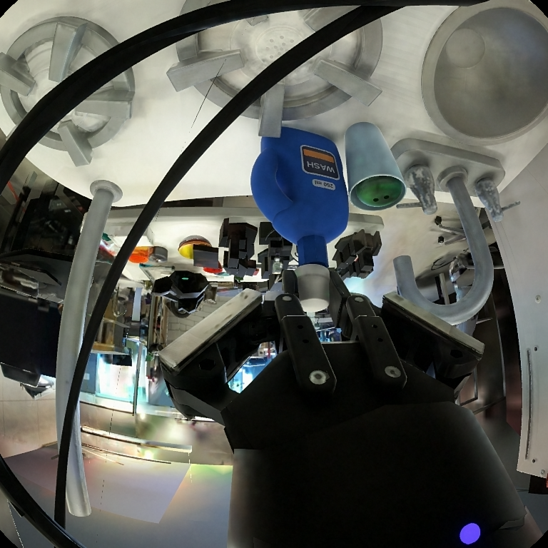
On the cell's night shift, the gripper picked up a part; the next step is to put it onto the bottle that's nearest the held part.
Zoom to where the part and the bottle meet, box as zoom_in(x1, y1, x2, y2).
zoom_in(240, 240, 340, 340)
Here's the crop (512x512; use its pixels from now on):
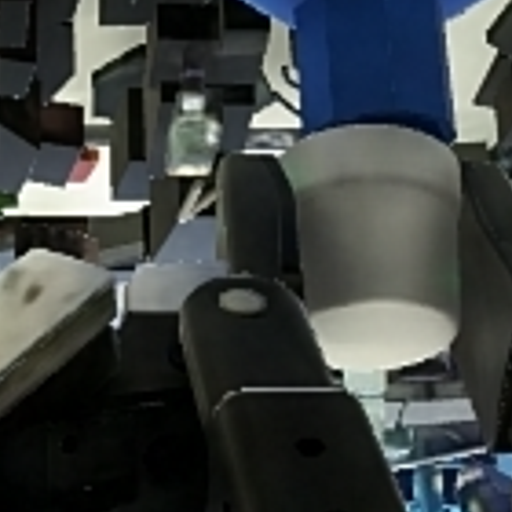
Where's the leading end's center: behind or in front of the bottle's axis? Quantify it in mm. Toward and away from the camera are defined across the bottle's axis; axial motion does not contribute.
4 mm behind
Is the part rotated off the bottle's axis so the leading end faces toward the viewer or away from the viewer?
Away
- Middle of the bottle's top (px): (380, 139)
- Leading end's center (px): (363, 177)
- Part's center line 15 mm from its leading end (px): (369, 280)
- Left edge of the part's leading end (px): (266, 184)
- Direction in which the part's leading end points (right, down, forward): [0.02, -0.85, 0.53]
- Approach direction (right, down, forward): [-0.02, -0.94, 0.34]
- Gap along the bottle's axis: 3 mm
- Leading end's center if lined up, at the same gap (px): (382, 165)
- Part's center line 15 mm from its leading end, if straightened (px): (371, 289)
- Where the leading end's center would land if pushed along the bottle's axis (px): (361, 152)
